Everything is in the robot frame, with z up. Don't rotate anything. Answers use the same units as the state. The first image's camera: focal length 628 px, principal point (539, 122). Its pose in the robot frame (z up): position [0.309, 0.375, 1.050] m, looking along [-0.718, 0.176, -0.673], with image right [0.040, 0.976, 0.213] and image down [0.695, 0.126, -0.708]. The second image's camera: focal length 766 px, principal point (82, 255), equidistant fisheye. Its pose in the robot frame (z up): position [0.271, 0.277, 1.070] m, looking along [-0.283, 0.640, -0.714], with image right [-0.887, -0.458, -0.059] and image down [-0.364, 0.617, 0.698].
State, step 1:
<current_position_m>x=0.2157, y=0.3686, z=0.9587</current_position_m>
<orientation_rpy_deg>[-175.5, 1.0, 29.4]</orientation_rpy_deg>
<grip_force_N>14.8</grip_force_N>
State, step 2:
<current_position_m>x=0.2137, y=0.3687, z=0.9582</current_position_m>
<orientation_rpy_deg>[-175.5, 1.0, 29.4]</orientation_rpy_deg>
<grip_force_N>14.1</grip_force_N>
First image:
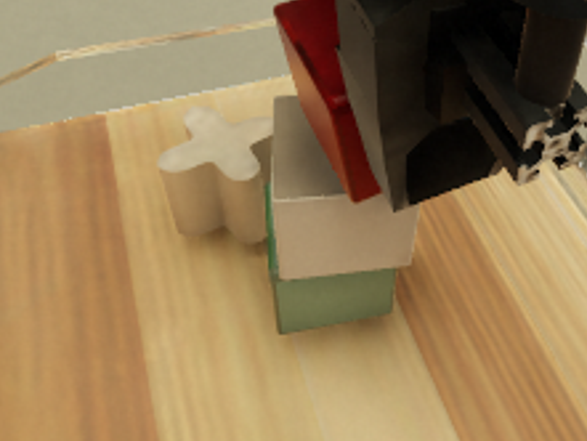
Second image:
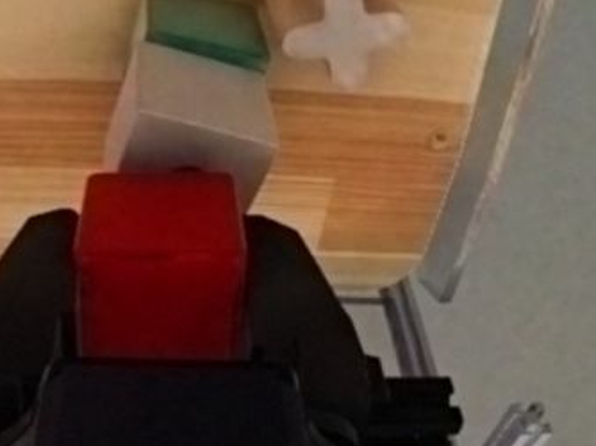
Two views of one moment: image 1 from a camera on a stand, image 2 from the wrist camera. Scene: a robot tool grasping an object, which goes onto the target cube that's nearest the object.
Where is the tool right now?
x=0.2137, y=0.3687, z=0.9582
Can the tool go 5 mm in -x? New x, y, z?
x=0.2087, y=0.3687, z=0.9582
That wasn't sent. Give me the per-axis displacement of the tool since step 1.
x=-0.0020, y=0.0001, z=-0.0005
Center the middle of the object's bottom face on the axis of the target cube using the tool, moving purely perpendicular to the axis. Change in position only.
x=-0.0006, y=-0.0102, z=0.0000
